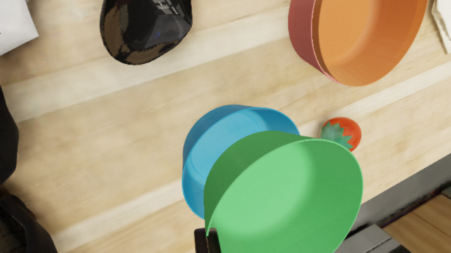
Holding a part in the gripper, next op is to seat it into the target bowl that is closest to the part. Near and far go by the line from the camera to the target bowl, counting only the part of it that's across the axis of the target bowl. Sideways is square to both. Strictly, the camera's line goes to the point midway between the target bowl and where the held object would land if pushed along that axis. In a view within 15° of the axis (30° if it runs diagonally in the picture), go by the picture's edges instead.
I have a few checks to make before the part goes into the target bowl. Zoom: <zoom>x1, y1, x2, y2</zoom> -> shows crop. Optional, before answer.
<zoom>130, 3, 380, 253</zoom>
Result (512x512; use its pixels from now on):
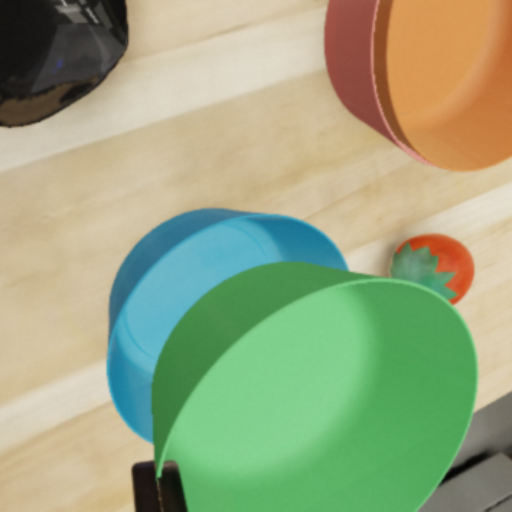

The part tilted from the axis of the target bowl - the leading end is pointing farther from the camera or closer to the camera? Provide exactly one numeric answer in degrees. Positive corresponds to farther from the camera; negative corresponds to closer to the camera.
3

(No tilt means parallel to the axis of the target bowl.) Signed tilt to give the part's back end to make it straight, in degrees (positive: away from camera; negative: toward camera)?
+3°
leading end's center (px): [264, 370]
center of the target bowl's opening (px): [241, 343]
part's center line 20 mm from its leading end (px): [289, 399]
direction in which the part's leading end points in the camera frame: [-0.35, -0.33, 0.88]
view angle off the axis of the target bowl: 43°
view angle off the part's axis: 44°
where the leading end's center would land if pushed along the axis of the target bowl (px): [241, 345]
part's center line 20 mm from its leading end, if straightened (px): [291, 401]
